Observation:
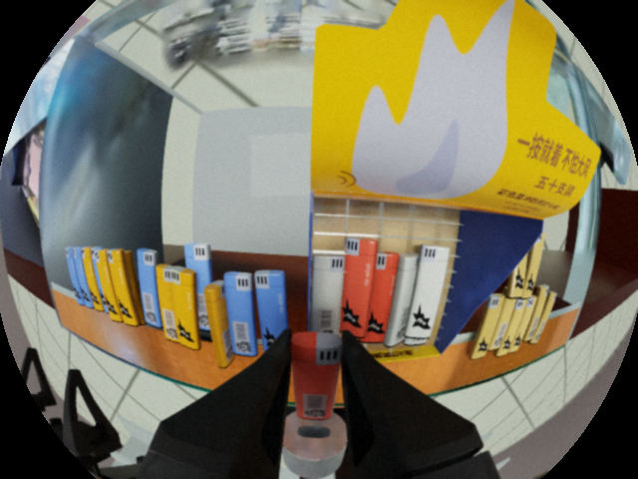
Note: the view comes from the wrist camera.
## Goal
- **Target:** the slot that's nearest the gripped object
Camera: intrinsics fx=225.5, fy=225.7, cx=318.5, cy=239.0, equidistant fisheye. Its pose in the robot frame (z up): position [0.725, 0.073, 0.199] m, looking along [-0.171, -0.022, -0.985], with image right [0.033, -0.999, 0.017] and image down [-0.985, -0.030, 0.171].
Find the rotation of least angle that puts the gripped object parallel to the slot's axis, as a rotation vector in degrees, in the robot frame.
[0, 11, -1]

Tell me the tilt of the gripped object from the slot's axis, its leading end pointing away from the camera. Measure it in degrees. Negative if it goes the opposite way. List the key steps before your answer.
Leading end at [314, 413]
50 mm back along its center line: [315, 376]
If it were straight, that would be at [316, 364]
The difference has a component of 10.8 px closer to the camera
At about 1.15 px/mm, that's 10.8 / 1.15 = 9.4 mm
Its rear end leans asin(9.4 / 50) = 11° that way, so its leading end points farther from the camera
Final answer: 11

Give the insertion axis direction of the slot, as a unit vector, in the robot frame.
[-1.00, 0.00, 0.00]

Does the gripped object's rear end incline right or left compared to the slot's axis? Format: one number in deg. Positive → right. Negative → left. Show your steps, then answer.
Leading end at [314, 413]
50 mm back along its center line: [315, 376]
If it were straight, that would be at [316, 364]
The difference has a component of 0.3 px left
At about 1.79 px/mm, that's 0.3 / 1.79 = 0.2 mm
Its rear end leans asin(0.2 / 50) = 0° that way
Final answer: 0

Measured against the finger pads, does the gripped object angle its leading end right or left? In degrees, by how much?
0°

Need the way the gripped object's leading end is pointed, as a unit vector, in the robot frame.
[-0.98, -0.01, -0.19]

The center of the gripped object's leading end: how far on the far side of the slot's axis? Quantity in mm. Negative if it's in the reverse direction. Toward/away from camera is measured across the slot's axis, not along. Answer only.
-1.0

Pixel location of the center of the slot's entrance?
[313, 431]

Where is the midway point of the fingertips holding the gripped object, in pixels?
[316, 339]

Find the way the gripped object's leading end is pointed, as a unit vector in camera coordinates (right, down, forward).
[-0.03, 0.94, 0.35]

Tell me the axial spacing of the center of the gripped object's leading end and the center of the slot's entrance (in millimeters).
28.8 mm

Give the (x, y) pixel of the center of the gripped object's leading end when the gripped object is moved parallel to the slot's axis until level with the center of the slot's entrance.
[313, 432]
